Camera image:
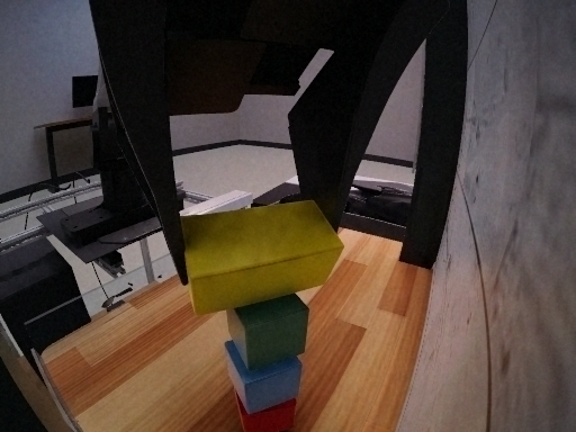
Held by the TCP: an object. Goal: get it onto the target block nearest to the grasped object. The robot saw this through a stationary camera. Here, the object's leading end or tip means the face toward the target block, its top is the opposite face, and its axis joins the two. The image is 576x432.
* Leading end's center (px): [253, 274]
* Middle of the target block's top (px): [264, 298]

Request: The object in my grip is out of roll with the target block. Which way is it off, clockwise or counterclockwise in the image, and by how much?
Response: Clockwise, by 2°.
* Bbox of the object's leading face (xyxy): [182, 240, 325, 317]

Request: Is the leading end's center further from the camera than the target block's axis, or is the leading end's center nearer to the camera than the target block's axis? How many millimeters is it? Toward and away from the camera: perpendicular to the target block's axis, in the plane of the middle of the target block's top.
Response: 8.5 mm further

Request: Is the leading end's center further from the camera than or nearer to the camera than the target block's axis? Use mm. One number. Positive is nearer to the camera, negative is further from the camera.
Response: -8.5
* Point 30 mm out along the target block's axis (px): [264, 236]
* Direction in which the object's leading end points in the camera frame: [-0.20, 0.72, 0.67]
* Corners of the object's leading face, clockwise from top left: [182, 261], [299, 240], [325, 285], [195, 317]
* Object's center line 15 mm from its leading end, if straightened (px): [253, 245]
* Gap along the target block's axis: 6.9 mm
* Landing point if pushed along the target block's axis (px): [254, 287]

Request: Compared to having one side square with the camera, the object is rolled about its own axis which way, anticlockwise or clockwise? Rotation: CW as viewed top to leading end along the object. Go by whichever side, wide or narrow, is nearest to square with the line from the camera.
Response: Anticlockwise

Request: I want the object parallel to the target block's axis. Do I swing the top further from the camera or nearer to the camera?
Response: Further
